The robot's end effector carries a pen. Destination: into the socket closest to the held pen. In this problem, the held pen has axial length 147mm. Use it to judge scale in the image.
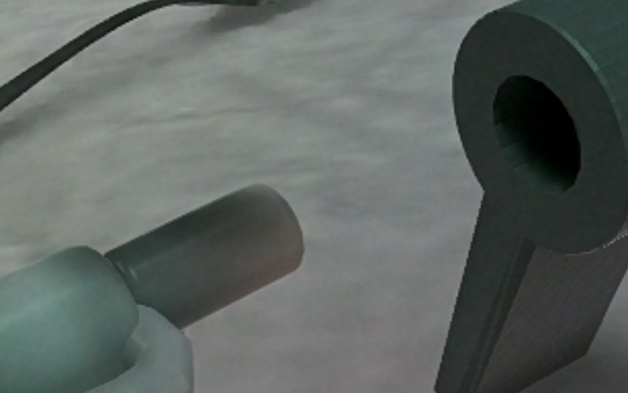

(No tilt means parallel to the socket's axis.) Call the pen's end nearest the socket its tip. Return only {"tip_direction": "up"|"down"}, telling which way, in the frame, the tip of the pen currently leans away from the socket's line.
{"tip_direction": "up"}

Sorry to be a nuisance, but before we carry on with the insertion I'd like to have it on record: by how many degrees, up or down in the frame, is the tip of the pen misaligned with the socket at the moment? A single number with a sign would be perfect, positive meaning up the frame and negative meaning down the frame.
+3.5°

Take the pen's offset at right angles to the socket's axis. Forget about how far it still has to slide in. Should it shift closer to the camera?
Yes

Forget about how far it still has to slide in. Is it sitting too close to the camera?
No

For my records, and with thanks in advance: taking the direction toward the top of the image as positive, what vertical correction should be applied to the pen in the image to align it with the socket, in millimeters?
-2.8 mm

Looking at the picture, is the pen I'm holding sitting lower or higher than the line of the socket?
higher
